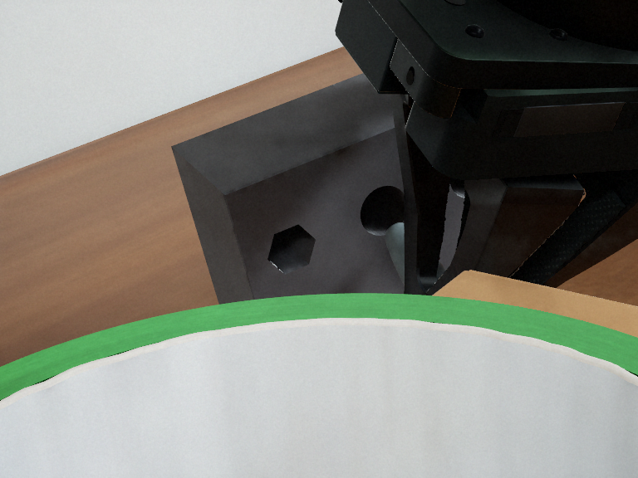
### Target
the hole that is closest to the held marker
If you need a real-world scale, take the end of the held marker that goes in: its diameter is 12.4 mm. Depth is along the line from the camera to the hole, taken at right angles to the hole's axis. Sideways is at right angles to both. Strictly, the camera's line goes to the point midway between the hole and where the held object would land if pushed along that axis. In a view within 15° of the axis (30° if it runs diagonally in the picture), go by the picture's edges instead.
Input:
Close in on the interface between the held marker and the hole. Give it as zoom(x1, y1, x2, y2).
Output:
zoom(300, 130, 450, 280)
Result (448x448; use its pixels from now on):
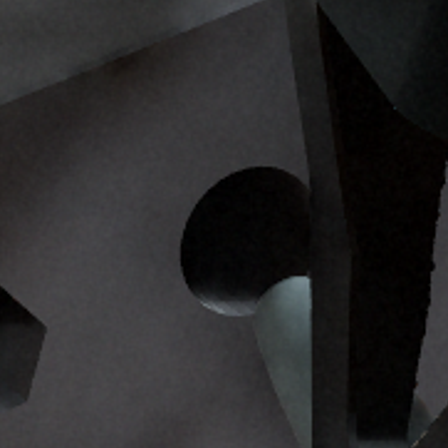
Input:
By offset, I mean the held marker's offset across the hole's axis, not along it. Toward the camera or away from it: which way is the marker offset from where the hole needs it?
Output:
Away
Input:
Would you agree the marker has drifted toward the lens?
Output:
No
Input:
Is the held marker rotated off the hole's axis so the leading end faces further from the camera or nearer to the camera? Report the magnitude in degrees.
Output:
12° nearer
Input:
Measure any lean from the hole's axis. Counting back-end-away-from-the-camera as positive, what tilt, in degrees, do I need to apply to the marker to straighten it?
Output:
-12 degrees
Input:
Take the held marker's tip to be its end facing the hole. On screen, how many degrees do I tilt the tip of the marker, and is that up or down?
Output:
16°, down
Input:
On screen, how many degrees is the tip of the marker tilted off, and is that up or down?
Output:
16°, up
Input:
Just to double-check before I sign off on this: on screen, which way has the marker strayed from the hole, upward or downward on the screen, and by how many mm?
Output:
Downward, 2.5 mm
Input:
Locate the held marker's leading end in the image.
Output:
[285, 300]
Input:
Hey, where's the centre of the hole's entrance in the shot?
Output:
[250, 241]
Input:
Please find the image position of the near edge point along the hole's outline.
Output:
[197, 202]
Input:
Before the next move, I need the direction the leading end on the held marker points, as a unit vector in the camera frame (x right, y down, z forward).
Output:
[-0.36, -0.65, 0.68]
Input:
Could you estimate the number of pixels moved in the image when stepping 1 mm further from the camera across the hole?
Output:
8.8
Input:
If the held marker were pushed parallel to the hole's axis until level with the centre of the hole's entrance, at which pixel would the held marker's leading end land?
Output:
[265, 286]
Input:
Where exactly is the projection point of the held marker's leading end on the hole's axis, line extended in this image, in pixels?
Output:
[270, 255]
